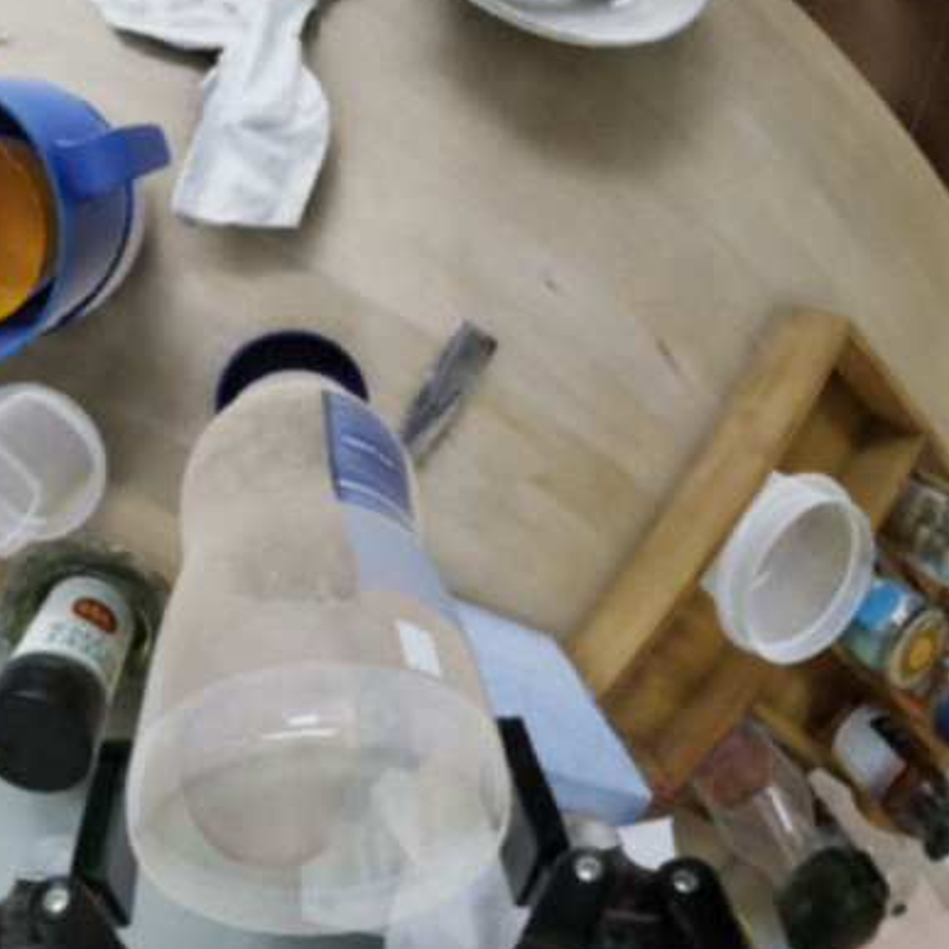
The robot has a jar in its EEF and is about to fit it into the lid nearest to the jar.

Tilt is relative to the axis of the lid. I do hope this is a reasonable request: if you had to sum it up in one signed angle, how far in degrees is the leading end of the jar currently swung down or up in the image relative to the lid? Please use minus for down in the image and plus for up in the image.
+12°

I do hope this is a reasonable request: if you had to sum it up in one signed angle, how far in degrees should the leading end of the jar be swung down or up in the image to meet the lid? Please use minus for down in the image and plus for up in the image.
-12°

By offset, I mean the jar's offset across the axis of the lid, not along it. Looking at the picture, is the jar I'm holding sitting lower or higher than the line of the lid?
lower

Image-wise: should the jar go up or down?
Up

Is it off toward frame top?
No
